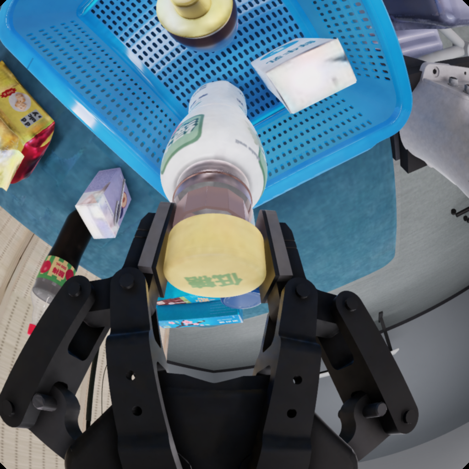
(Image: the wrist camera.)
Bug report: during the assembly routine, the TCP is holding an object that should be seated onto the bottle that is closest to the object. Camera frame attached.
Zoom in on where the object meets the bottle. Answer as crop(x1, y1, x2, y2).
crop(110, 180, 270, 340)
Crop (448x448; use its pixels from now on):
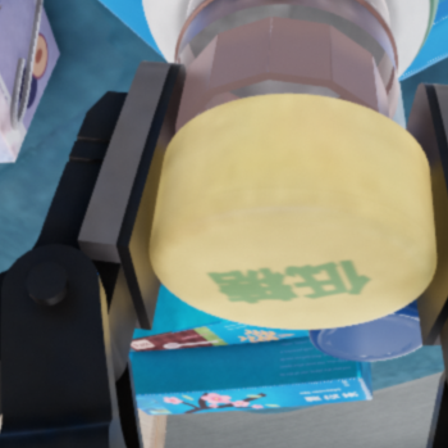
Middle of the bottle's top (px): (282, 157)
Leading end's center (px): (296, 181)
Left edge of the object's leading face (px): (164, 175)
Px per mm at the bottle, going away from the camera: 4.3
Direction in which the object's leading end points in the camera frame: [-0.01, -0.80, 0.59]
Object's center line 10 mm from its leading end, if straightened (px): (295, 235)
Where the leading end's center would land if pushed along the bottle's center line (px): (296, 158)
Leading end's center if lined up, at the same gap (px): (281, 179)

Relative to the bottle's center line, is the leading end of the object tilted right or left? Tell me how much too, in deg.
1 deg right

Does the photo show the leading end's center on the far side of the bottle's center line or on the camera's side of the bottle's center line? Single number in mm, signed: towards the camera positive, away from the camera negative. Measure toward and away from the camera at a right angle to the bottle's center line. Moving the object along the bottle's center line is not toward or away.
0

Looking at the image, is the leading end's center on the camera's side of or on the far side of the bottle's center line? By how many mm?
0 mm

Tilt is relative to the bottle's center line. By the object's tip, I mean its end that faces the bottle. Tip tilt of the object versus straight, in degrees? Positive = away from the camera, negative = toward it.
-6°

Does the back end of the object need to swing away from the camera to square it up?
No
